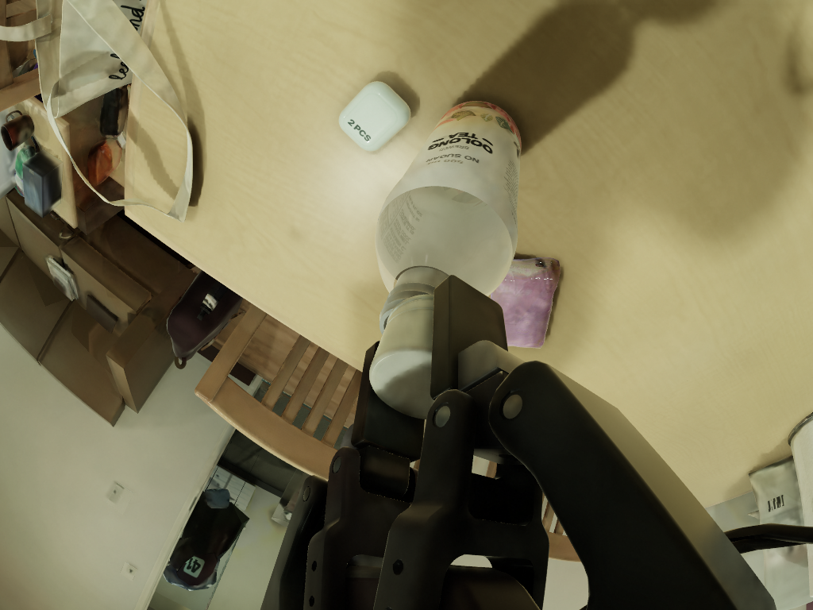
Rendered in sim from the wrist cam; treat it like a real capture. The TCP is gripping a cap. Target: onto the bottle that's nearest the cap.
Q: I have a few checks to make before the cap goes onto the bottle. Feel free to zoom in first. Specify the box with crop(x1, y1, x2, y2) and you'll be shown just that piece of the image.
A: crop(350, 230, 600, 480)
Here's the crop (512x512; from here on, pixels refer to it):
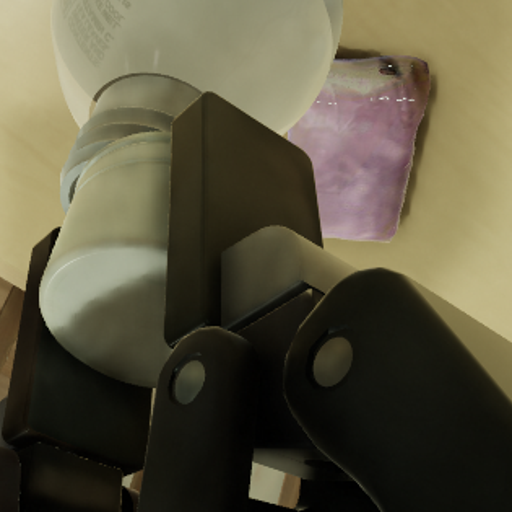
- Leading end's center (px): (175, 213)
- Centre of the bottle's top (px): (129, 210)
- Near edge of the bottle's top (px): (143, 161)
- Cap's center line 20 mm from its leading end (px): (149, 308)
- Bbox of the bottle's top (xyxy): [59, 156, 202, 258]
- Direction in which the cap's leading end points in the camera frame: [0.23, -0.60, 0.76]
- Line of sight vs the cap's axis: 43°
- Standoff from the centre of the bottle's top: 4.9 mm
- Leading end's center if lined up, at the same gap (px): (122, 232)
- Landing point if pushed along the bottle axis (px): (181, 191)
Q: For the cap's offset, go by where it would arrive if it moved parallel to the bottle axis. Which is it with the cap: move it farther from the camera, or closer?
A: Move it farther from the camera, 8.6 mm.
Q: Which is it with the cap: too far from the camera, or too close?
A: Too close to the camera, 8.6 mm.
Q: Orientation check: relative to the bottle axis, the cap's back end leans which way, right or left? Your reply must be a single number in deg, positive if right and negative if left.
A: 1
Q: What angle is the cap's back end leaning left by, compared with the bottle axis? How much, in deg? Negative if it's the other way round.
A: -1
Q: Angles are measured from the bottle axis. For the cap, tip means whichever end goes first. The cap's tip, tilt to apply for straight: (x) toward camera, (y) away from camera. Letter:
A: x
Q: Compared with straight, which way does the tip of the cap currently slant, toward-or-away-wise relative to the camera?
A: Away from the camera
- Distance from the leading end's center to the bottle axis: 11.2 mm
